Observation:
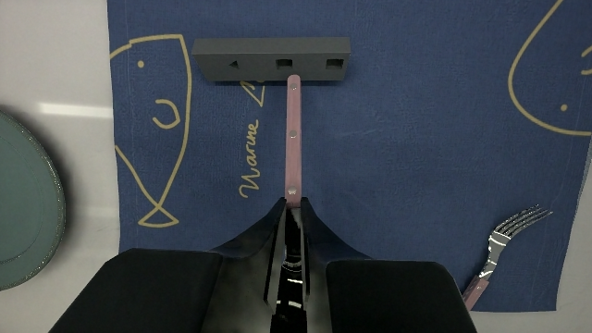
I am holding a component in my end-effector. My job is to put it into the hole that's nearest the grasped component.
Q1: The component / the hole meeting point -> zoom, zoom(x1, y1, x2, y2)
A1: zoom(250, 50, 350, 150)
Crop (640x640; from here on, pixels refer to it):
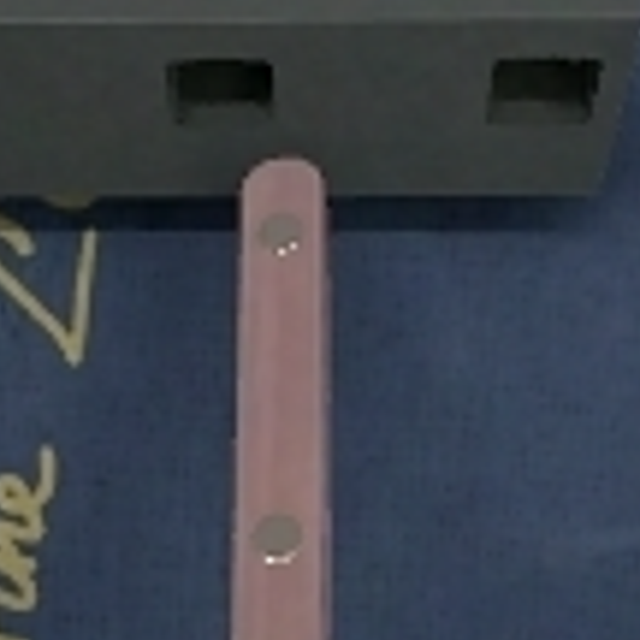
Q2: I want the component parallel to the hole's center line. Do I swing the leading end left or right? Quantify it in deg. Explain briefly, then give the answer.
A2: Leading end at (285, 175)
50 mm back along its center line: (281, 488)
If it were straight, that would be at (277, 481)
The difference has a component of 4.6 px right
At about 7.78 px/mm, that's 4.6 / 7.78 = 0.6 mm
Its rear end leans asin(0.6 / 50) = 1° that way, so its leading end points left
Answer: 1° right
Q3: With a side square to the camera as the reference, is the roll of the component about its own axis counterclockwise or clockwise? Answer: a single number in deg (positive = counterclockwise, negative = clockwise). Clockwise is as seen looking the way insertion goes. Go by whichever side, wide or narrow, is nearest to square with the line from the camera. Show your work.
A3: Across its leading end, its midline runs from (257, 178) to (314, 172)
Square to the camera, that would run from (256, 174) to (314, 176)
So it's rolled about 8° counterclockwise
Answer: 8
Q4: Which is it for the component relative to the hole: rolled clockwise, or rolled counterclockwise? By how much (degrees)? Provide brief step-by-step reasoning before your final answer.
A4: Across its leading end, its midline runs from (257, 178) to (314, 172)
Matched to the hole, that would run from (256, 175) to (314, 175)
So it's rolled about 6° counterclockwise
Answer: 6° counterclockwise
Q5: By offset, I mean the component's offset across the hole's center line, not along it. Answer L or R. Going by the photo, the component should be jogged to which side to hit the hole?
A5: L
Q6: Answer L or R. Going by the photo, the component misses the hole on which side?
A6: R
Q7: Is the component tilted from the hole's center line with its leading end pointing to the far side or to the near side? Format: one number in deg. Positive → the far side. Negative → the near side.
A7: -2
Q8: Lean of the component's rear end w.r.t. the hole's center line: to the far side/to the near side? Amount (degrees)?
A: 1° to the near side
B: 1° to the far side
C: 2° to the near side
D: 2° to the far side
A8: D
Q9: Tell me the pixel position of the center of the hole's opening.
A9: (221, 95)
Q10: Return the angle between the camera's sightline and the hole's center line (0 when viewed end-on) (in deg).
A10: 42
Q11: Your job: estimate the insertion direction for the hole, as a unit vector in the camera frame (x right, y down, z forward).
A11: [0.02, -0.94, 0.34]
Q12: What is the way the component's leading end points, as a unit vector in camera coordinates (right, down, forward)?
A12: [0.01, -0.95, 0.31]
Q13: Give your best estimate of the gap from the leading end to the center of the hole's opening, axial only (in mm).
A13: 14.3
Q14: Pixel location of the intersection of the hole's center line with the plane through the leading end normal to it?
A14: (217, 172)
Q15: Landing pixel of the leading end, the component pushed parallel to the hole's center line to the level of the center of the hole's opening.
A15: (287, 98)
